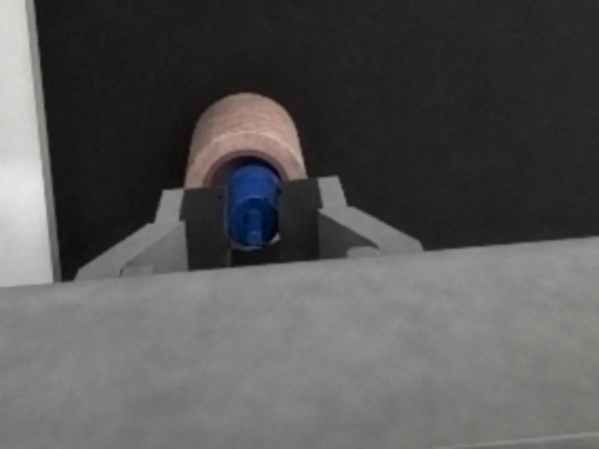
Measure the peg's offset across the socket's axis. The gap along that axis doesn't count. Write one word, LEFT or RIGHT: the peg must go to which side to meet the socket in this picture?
LEFT
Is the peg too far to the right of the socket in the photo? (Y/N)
Y
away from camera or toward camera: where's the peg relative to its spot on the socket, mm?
toward camera, 2.0 mm
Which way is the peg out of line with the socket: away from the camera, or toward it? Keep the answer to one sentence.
It is out of line toward the camera.
